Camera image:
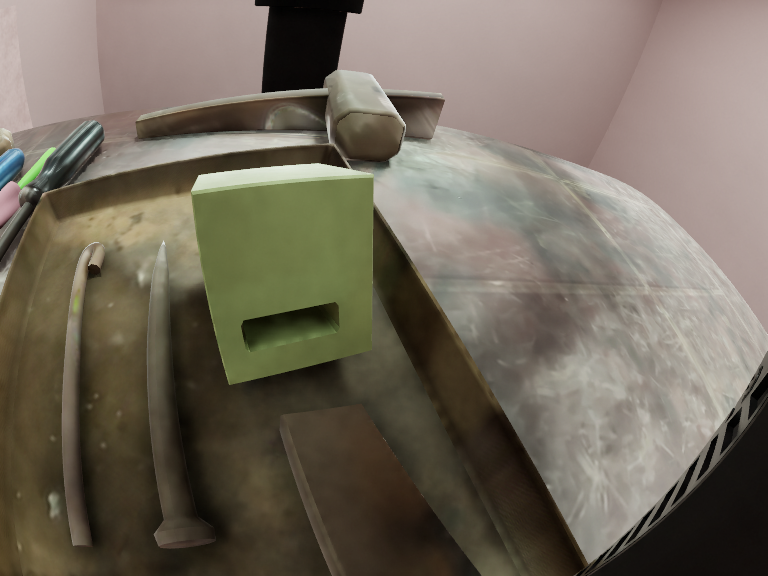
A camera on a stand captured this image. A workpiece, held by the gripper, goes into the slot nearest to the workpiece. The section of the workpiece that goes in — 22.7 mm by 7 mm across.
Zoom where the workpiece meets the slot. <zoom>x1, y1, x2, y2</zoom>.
<zoom>90, 196, 470, 576</zoom>
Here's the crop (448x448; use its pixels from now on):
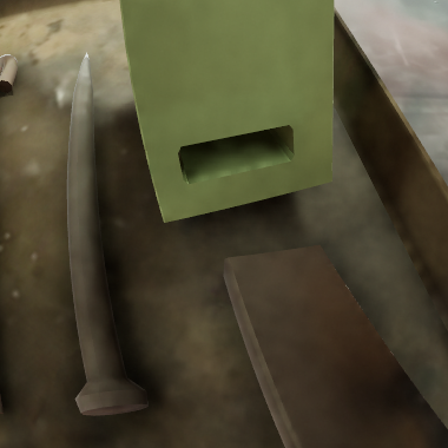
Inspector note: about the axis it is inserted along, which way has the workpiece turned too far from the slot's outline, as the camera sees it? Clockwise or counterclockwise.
clockwise
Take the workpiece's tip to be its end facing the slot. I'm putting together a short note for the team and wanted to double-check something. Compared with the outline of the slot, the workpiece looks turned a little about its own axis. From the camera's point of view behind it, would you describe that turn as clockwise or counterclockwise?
Clockwise
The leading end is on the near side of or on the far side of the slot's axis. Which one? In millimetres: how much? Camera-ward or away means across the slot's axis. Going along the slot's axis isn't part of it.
20.6 mm to the far side
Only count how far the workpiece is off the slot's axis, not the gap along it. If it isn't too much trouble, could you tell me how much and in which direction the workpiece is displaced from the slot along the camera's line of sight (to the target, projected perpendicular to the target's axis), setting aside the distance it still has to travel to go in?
20.6 mm away from the camera
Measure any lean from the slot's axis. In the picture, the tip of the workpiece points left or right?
right
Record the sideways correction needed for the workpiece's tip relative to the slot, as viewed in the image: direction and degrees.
Left, 2°
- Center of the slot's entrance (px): (238, 154)
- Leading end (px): (272, 259)
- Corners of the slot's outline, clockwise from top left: (176, 147), (292, 124), (294, 160), (184, 185)
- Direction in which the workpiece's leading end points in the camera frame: [-0.43, -0.40, 0.81]
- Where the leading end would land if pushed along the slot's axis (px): (256, 228)
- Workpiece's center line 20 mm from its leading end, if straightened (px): (310, 329)
